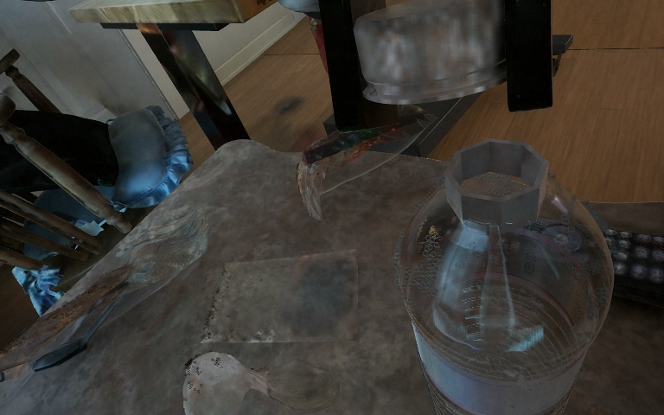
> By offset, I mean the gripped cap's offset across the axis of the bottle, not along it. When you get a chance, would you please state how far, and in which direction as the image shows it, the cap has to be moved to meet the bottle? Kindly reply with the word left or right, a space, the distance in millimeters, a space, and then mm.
right 11.3 mm
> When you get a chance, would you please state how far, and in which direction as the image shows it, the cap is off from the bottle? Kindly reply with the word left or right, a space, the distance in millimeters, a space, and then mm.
left 11.3 mm
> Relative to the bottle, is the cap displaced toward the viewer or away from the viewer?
Toward the viewer
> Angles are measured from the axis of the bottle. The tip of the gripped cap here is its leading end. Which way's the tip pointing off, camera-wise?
Toward the camera.
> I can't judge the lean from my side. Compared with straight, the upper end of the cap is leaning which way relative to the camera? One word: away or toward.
away
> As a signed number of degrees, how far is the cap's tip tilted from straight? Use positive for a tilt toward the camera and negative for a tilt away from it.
+14°
